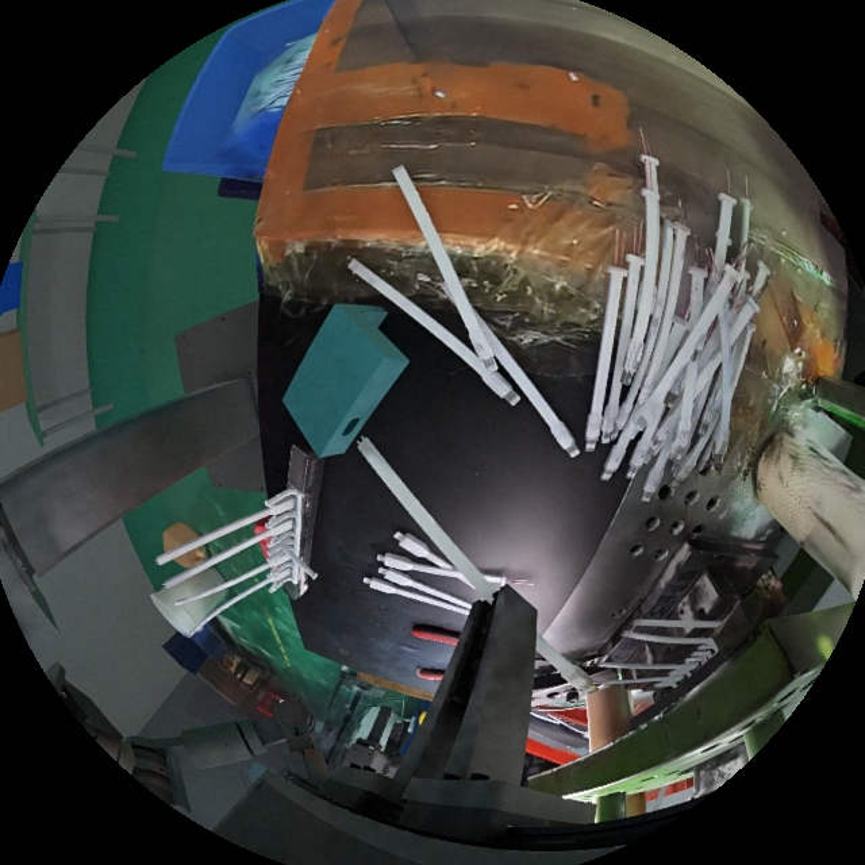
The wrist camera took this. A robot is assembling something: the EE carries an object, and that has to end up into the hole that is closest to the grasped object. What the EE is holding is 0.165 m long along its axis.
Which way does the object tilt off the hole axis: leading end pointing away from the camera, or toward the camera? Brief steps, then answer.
If it were straight, the object would be seen about 66° from end-on
It's seen about 71° from end-on
Its tail end leans 71 - 66 = 5° away from the camera, so its leading end points toward the camera
Answer: Toward
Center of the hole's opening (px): (350, 427)
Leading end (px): (359, 438)
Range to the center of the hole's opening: 13.7 cm
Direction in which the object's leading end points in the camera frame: [-0.66, -0.73, 0.20]
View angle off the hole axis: 63°
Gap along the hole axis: 6.0 mm
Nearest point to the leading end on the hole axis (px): (358, 437)
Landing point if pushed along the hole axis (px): (352, 428)
